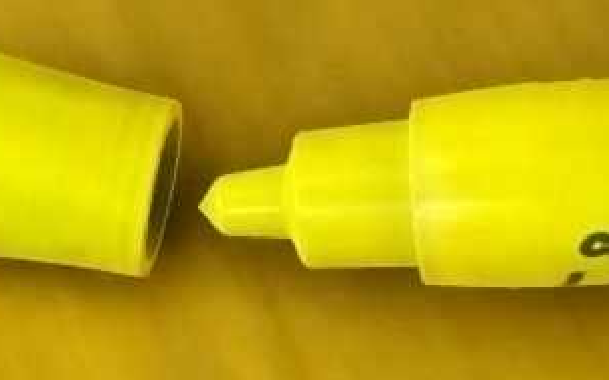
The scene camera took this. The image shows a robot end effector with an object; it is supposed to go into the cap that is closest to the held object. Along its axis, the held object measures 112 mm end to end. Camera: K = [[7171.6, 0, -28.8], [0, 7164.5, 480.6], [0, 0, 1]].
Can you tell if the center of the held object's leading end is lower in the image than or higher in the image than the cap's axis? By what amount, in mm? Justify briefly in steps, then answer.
Leading end at (198, 207), cap at (162, 189)
Gap along the axis ≈ 3.9 mm
Pushed straight in, it lands at (154, 198)
Its miss has a component of 10.5 px toward the bottom of the picture
Scale that way ≈ 11.55 px/mm
Offset = 10.5 / 11.55 = 0.9 mm
Final answer: lower, 0.9 mm

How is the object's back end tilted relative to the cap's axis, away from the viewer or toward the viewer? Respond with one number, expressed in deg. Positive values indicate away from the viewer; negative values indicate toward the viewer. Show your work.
If it were straight, the object would be seen about 83° from end-on
It's seen about 83° from end-on
Its back end leans 83 - 83 = 0°
Final answer: 0

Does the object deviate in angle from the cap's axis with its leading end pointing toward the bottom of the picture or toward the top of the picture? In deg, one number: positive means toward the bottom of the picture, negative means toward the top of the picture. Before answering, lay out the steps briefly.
Leading end at (198, 207)
30 mm back along its center line: (545, 183)
If it were straight, that would be at (539, 275)
The difference has a component of 91.0 px toward the top of the picture
At about 11.68 px/mm, that's 91.0 / 11.68 = 7.8 mm
Its back end leans asin(7.8 / 30) = 15° that way, so its leading end points toward the bottom of the picture
Final answer: +15
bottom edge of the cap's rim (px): (147, 261)
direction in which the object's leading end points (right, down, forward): [-0.99, 0.06, 0.16]
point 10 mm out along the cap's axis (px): (274, 211)
